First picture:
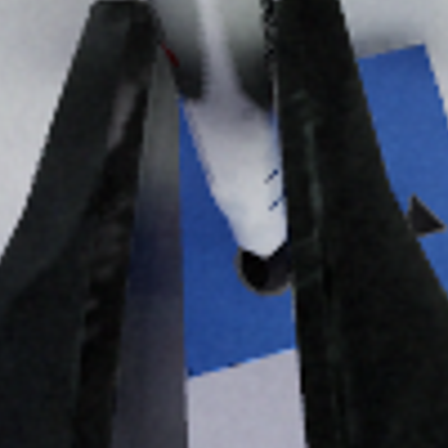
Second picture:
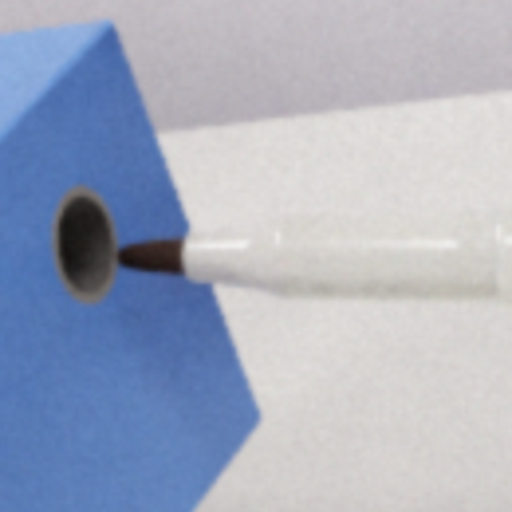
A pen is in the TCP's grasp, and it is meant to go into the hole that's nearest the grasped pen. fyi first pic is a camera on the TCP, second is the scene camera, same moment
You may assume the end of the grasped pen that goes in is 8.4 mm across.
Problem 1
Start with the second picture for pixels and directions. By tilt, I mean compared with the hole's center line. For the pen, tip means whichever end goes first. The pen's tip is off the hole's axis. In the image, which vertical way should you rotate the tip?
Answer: Down

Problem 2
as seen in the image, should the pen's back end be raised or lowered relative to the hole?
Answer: it should be raised.

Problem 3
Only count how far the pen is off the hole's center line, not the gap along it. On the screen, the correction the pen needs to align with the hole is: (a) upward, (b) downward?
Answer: (a) upward

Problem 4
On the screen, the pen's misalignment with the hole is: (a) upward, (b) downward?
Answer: (b) downward

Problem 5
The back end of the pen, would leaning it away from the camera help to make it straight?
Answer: No

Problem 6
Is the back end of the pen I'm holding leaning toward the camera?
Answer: No.

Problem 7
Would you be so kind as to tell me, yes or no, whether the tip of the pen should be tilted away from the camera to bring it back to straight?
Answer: Yes

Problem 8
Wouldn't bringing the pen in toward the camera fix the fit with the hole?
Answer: Yes

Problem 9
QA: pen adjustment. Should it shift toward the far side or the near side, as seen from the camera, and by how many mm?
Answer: Near side, 1.1 mm
